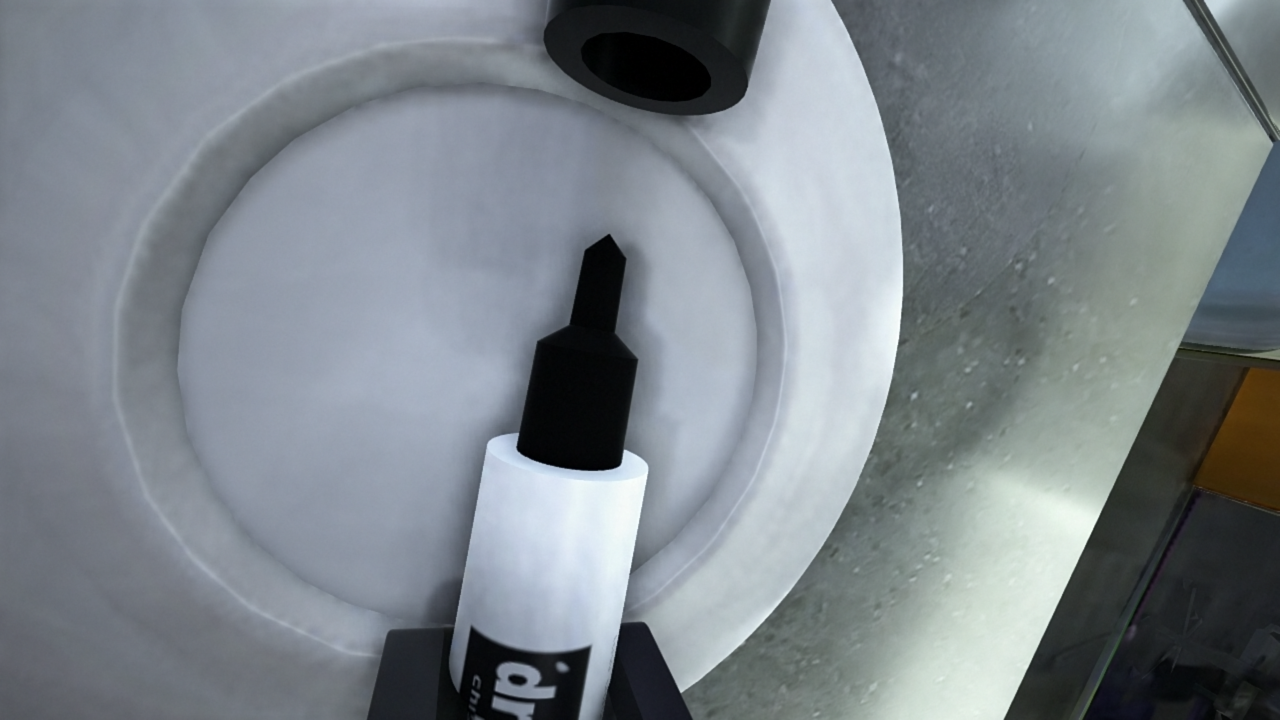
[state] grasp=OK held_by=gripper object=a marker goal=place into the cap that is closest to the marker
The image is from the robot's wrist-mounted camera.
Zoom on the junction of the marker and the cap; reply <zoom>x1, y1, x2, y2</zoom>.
<zoom>360, 0, 1080, 720</zoom>
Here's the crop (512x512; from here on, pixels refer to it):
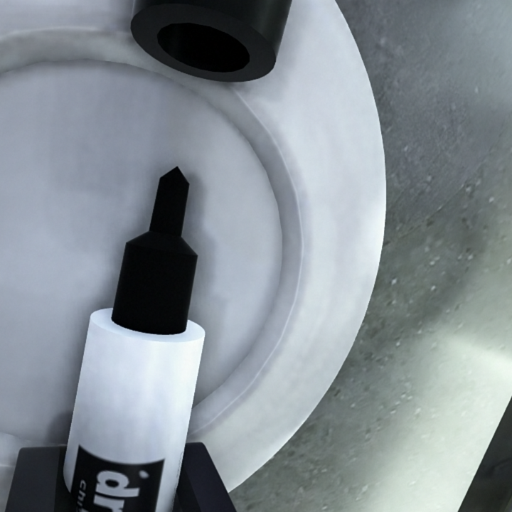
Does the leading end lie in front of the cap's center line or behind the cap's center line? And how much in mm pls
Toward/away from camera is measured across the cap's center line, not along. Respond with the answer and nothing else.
4.4 mm behind
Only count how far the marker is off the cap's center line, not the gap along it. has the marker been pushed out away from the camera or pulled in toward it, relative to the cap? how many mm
pushed out away from the camera, 4.4 mm
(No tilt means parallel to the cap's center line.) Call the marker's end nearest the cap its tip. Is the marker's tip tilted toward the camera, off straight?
No.
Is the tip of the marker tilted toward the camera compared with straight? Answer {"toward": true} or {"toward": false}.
{"toward": false}
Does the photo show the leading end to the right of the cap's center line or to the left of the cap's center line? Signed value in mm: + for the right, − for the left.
-0.4
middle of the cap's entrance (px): [203, 50]
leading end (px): [177, 166]
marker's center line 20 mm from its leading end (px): [150, 315]
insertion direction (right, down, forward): [0.21, -0.97, -0.15]
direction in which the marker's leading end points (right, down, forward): [0.18, -0.98, -0.04]
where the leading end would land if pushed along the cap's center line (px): [197, 65]
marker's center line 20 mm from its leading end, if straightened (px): [148, 310]
